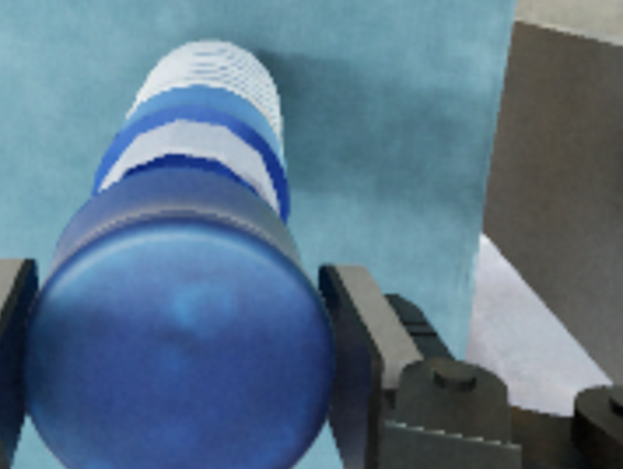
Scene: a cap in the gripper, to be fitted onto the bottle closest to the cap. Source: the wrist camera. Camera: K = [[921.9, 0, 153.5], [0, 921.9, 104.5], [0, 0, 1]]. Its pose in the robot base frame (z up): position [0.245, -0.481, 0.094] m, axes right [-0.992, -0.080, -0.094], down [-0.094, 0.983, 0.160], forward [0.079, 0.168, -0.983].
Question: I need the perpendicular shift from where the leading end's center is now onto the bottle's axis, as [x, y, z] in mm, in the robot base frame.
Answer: [0.4, -3.4, 0.0]
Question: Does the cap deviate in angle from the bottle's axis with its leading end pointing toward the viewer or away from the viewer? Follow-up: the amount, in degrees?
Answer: toward, 2 degrees
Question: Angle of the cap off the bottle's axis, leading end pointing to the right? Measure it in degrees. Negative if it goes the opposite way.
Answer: -5
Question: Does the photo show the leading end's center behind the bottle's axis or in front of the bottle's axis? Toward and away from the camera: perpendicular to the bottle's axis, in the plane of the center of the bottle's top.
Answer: behind
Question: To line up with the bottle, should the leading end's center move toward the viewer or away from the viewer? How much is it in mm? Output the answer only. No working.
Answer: toward, 3 mm
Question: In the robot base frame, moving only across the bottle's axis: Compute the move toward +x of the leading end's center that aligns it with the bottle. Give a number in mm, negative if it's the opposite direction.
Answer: 0
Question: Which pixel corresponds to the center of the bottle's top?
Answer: (181, 242)
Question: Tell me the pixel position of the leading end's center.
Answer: (176, 288)
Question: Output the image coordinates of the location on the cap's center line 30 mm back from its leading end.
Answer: (178, 369)
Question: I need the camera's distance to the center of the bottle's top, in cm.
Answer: 18.7 cm
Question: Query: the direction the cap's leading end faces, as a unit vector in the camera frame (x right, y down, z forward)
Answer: [0.01, -0.21, 0.98]
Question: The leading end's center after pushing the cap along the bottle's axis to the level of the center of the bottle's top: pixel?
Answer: (182, 258)
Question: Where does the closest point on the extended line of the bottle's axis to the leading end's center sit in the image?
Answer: (175, 271)
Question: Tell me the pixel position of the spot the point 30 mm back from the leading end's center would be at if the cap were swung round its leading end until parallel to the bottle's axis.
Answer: (162, 359)
